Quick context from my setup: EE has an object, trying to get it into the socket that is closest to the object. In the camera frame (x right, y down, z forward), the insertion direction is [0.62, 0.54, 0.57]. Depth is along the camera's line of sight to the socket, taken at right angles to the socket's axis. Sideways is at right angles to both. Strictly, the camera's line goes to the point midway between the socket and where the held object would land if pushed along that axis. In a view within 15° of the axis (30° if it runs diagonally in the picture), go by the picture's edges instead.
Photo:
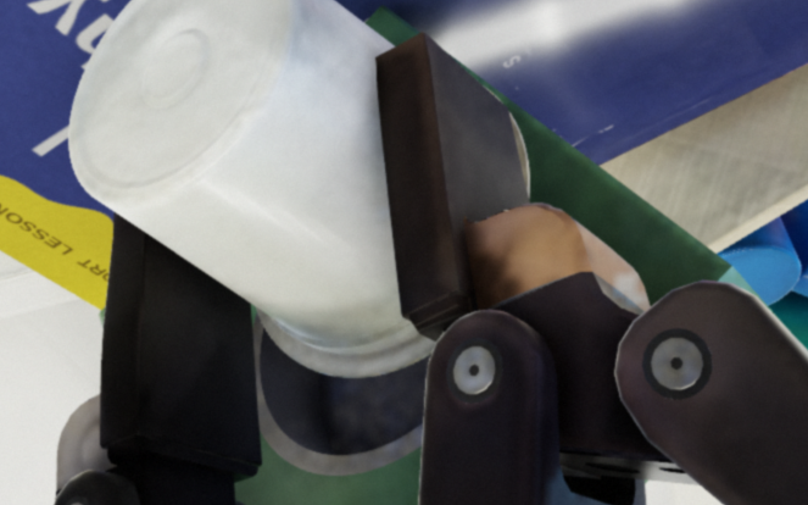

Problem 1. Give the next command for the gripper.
Tilt the object's back end 2° up in the image and 9° away from the camera, pivoting on its leading end. Move the object 10.9 mm down in the image and 4.4 mm away from the camera. Then guide it straight in.
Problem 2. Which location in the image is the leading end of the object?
(379, 214)
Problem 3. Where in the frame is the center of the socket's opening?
(375, 299)
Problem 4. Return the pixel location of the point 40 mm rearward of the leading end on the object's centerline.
(202, 86)
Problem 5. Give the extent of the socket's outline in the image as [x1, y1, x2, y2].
[260, 165, 509, 455]
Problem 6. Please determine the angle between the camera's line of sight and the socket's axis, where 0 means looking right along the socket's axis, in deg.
49°
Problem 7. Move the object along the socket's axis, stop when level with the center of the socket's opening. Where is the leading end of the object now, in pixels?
(431, 256)
